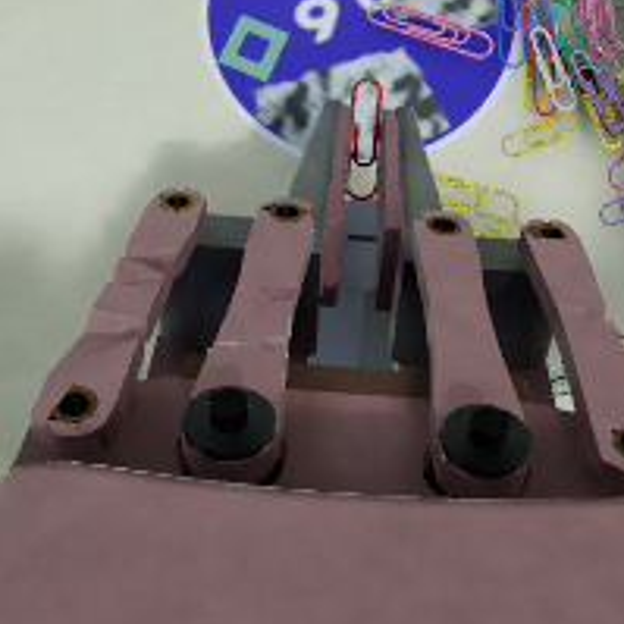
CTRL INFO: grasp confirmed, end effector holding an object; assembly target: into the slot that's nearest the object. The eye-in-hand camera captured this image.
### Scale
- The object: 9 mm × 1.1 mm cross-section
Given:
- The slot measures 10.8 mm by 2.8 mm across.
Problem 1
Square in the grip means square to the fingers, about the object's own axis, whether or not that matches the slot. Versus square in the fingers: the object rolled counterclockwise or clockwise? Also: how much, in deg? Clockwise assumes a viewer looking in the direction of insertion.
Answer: Hard to tell from this view: probably between 10.0° clockwise and 31.0° counterclockwise. I'd look again from closer, or from another side.
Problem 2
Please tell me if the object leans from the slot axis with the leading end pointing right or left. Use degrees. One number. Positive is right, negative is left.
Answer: 0.5
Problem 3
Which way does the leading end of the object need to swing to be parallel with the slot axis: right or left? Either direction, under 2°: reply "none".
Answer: none
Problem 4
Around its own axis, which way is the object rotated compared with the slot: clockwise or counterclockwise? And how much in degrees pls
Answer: Hard to tell from this view: probably between 18.0° clockwise and 24.0° counterclockwise. A closer look or another angle would help.
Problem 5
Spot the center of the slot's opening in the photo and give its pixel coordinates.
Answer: (367, 238)
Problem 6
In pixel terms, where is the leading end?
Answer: (360, 200)
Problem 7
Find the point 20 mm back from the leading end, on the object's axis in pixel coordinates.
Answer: (366, 129)
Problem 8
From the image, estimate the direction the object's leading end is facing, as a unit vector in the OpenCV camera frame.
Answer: [-0.10, 0.89, 0.45]
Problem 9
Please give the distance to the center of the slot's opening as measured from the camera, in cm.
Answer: 19.3 cm
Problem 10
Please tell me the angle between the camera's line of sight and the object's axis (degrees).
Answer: 61.3°
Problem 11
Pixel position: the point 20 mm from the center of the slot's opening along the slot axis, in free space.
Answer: (374, 171)
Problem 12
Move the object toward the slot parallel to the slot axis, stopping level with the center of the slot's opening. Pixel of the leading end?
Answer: (357, 234)
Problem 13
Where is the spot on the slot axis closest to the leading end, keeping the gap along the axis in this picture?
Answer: (370, 204)
